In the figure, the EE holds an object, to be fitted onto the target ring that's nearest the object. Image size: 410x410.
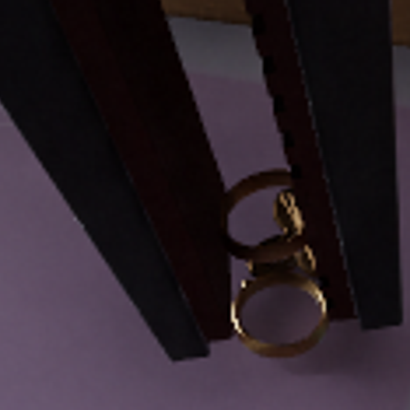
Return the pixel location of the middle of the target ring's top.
[277, 307]

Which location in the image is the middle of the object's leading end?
[274, 221]

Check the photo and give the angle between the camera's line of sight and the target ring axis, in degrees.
37

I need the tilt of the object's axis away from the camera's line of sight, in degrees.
45

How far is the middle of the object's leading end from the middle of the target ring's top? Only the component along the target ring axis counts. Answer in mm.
15.9 mm

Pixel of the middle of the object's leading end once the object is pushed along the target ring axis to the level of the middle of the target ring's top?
[279, 306]

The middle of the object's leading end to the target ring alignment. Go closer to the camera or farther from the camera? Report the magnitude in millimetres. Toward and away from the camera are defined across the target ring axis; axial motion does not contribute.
0.1 mm closer

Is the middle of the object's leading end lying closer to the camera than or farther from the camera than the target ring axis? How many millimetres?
0.1 mm farther

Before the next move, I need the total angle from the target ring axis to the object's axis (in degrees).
9
